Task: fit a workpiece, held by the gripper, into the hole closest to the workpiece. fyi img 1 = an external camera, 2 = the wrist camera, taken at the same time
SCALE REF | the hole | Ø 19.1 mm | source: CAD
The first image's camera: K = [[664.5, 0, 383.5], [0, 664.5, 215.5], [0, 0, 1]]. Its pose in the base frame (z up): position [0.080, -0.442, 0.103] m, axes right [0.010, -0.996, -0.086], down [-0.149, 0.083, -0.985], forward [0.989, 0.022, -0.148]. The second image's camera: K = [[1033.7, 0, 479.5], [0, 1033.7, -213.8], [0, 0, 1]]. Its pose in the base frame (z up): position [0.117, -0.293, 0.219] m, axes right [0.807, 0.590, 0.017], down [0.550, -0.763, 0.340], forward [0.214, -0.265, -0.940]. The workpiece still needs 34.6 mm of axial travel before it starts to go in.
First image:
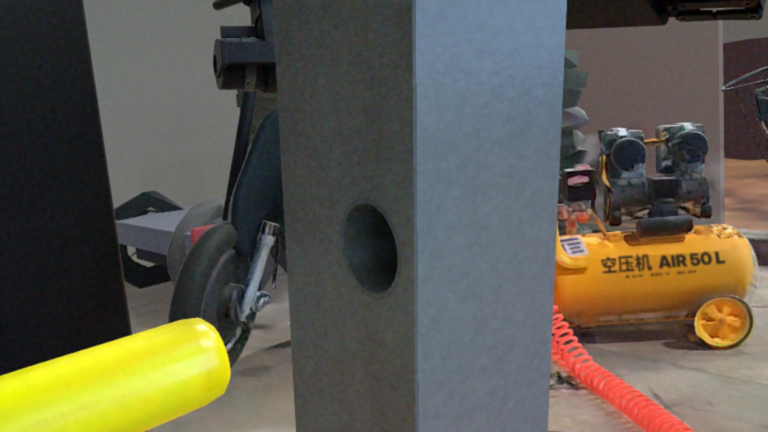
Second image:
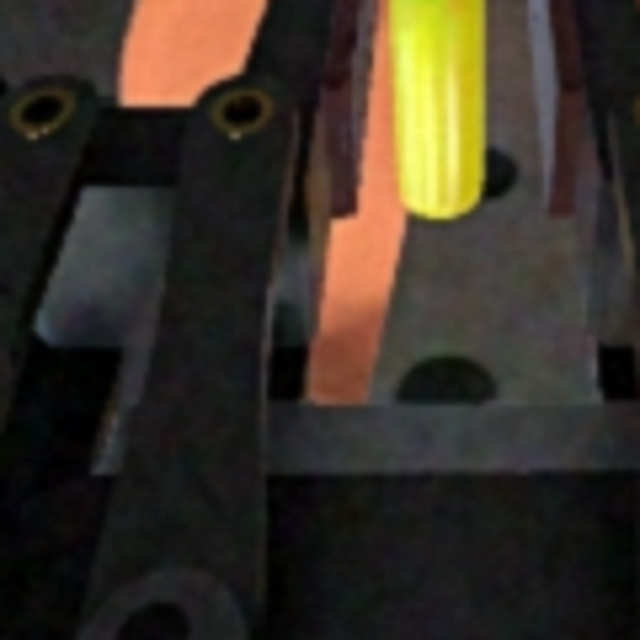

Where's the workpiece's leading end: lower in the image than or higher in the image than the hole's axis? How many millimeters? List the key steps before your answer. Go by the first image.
Leading end at (220, 352), hole at (369, 248)
Gap along the axis ≈ 34.6 mm
Pushed straight in, it lands at (374, 306)
Its miss has a component of 57.8 px down in the image
Scale that way ≈ 4.79 px/mm
Offset = 57.8 / 4.79 = 12.1 mm
Answer: lower, 12.1 mm

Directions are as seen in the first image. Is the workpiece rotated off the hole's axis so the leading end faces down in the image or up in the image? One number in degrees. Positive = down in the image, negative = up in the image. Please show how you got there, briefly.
Leading end at (220, 352)
30 mm back along its center line: (40, 418)
If it were straight, that would be at (37, 405)
The difference has a component of 13.4 px down in the image
At about 6.51 px/mm, that's 13.4 / 6.51 = 2.1 mm
Its rear end leans asin(2.1 / 30) = 4° that way, so its leading end points up in the image
Answer: -4

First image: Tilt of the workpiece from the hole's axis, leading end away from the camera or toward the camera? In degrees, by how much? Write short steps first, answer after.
Leading end at (220, 352)
30 mm back along its center line: (40, 418)
If it were straight, that would be at (37, 405)
The difference has a component of 0.8 px away from the camera
At about 0.83 px/mm, that's 0.8 / 0.83 = 1.0 mm
Its rear end leans asin(1.0 / 30) = 2° that way, so its leading end points toward the camera
Answer: toward, 2°

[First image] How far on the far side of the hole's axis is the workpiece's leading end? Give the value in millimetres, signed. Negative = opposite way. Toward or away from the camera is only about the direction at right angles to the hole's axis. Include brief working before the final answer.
The first image: leading end at (220, 352), hole at (369, 248)
The second image: leading end at (441, 202), hole at (446, 398)
Let g be the gap along the axis, d the offset away from the first image's camera, and s the offset downward in the first image
s ≈ 12.1 mm
In the first image it looks 30.4 mm out along the axis: 0.83 g + 0.55 d - 0.03 s = 30.4
In the second image it looks 0.6 mm across the axis (right is positive): 0.97 d - 0.24 s = 0.6
Solving: g = 34.7 mm, d = 3.6 mm
Answer: +3.6
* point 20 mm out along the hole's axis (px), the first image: (284, 268)
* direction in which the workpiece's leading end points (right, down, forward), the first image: [0.80, -0.23, 0.56]
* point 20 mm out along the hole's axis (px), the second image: (443, 316)
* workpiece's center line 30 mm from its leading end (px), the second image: (438, 58)
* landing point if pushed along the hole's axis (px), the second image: (446, 341)
